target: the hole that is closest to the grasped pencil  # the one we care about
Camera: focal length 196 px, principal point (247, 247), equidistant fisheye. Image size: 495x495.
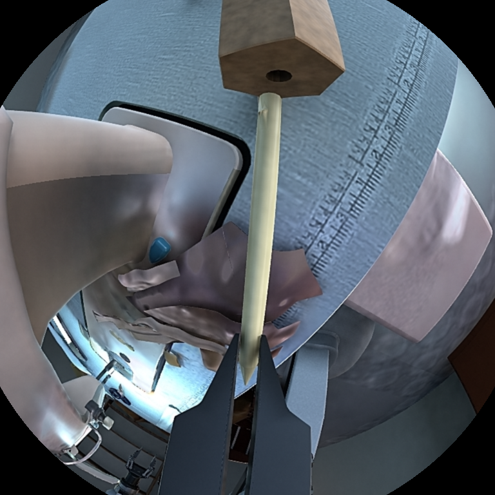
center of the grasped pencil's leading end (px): (270, 98)
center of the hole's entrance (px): (279, 76)
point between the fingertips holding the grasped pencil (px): (251, 334)
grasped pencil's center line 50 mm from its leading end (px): (259, 245)
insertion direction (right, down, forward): [-0.01, -0.95, -0.32]
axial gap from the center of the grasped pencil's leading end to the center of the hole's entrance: 8.5 mm
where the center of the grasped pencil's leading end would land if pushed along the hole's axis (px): (269, 78)
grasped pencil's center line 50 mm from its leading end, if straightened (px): (270, 240)

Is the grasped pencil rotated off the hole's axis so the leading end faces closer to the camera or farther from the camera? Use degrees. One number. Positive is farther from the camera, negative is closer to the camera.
10

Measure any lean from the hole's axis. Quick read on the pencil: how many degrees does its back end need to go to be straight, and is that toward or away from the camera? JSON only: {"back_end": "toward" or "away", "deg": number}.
{"back_end": "away", "deg": 10}

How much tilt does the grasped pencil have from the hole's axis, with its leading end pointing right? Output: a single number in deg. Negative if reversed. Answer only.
3

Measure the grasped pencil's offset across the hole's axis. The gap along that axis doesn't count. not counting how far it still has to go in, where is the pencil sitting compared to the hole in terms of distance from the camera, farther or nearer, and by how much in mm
farther, 1.9 mm

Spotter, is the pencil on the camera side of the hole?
No
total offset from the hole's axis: 3.8 mm
